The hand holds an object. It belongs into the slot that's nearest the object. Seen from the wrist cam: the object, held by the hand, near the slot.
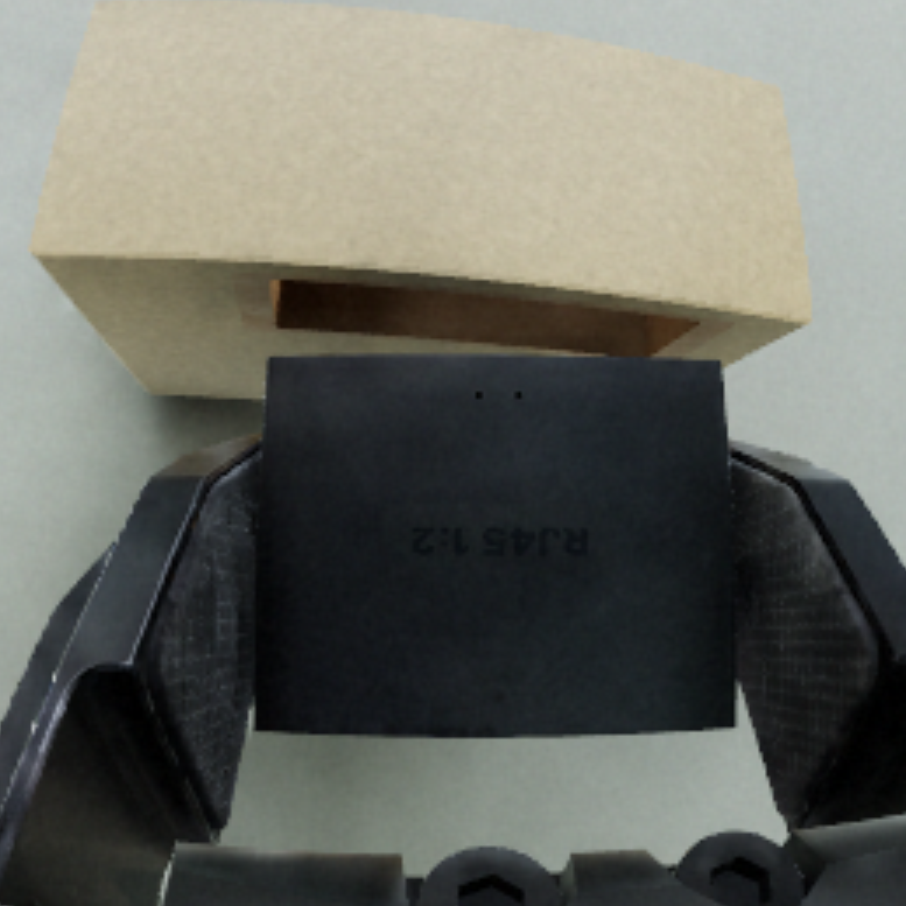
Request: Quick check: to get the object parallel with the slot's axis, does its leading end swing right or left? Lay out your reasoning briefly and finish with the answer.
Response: Leading end at (494, 378)
30 mm back along its center line: (495, 612)
If it were straight, that would be at (488, 611)
The difference has a component of 6.9 px right
At about 8.05 px/mm, that's 6.9 / 8.05 = 0.9 mm
Its rear end leans asin(0.9 / 30) = 2° that way, so its leading end points left
Answer: Right
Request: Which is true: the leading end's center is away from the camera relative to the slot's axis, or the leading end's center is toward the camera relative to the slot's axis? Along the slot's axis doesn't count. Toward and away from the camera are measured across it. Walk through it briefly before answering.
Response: Leading end at (494, 378), slot at (482, 321)
Gap along the axis ≈ 8.7 mm
Pushed straight in, it lands at (495, 315)
Its miss has a component of 6.7 px toward the camera
Scale that way ≈ 2.47 px/mm
Offset = 6.7 / 2.47 = 2.7 mm
Answer: Toward
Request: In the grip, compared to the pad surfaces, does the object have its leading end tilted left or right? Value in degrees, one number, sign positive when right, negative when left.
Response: 0
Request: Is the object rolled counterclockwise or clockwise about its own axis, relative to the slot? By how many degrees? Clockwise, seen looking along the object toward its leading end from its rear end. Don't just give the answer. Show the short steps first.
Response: Across its leading end, its midline runs from (281, 378) to (702, 382)
Matched to the slot, that would run from (276, 366) to (688, 392)
So it's rolled about 10° counterclockwise
Answer: 10° counterclockwise
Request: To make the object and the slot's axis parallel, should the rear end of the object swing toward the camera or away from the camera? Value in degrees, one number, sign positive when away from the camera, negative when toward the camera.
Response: 3
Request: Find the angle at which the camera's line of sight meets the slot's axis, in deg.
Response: 71
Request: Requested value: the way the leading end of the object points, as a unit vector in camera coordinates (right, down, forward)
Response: [0.01, -0.98, 0.19]
